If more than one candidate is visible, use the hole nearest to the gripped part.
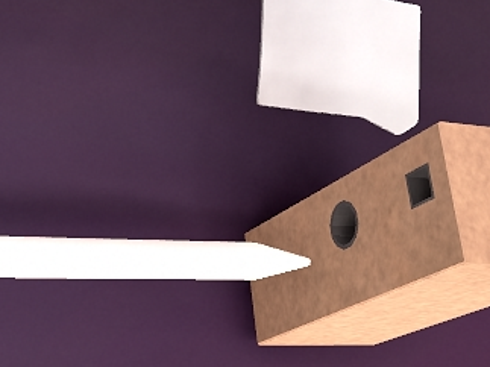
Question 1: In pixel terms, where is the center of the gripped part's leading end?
x=309, y=261
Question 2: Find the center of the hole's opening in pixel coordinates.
x=343, y=224
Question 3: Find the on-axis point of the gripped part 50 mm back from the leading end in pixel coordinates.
x=116, y=258
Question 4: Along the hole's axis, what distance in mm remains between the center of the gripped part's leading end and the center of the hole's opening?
10.0 mm
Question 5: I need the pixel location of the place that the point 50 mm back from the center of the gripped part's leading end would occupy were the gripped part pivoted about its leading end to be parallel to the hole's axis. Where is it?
x=118, y=254
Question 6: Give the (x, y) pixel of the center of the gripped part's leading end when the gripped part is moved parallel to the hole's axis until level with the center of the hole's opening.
x=344, y=263
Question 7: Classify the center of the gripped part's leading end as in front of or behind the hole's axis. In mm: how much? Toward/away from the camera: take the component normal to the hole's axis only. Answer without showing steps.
In front, 0.6 mm
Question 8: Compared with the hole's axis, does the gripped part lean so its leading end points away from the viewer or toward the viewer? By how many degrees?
Toward, 1°
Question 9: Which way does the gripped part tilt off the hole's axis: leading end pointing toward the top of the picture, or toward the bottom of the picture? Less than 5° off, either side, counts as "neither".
neither
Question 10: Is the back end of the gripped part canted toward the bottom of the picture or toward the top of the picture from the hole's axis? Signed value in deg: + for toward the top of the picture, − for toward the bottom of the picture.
-1
